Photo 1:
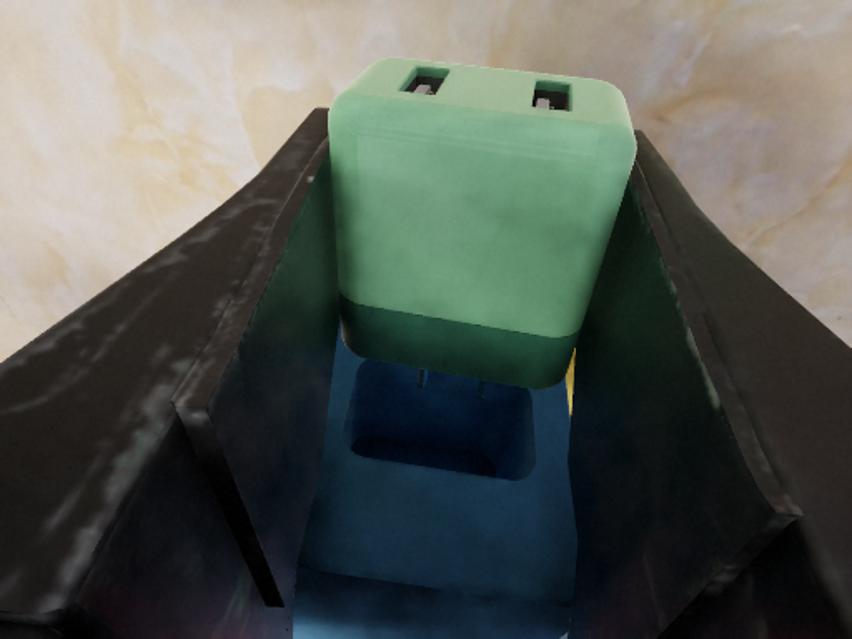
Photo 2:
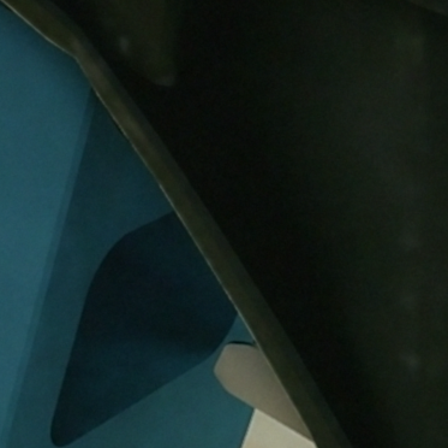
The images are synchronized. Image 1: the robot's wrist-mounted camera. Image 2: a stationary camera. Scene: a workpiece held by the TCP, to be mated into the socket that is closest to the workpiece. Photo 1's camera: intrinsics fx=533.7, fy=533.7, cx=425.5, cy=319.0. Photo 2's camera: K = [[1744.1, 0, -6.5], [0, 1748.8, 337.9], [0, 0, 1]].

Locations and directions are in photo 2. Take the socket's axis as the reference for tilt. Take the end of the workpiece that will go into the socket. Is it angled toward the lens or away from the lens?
Toward the lens
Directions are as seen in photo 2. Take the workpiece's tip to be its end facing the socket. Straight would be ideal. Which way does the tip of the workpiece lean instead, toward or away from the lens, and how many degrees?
Toward the lens, 8°
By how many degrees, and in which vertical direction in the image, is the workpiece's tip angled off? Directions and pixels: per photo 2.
2° up
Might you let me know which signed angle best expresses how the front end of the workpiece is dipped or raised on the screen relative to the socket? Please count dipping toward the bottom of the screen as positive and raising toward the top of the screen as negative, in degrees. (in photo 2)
-2°
